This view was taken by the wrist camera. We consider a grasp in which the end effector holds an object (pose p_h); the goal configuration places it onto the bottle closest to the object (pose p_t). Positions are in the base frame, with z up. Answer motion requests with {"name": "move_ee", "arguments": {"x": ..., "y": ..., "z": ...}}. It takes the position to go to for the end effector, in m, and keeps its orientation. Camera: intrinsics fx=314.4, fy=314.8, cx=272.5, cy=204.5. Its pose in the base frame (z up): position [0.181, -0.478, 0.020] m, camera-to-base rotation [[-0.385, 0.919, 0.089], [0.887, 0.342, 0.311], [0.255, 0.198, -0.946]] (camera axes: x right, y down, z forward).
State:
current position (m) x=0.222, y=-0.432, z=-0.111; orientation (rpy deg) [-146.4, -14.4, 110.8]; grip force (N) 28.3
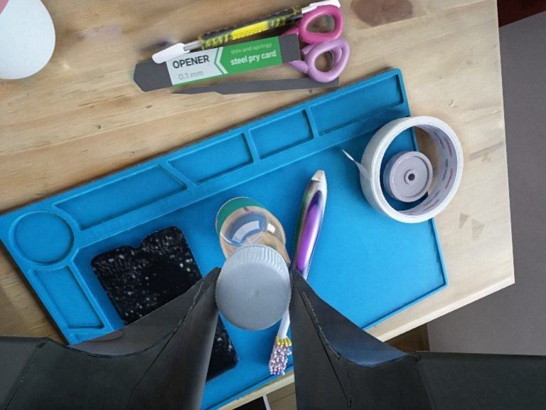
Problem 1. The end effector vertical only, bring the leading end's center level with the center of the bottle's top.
{"name": "move_ee", "arguments": {"x": 0.222, "y": -0.432, "z": -0.138}}
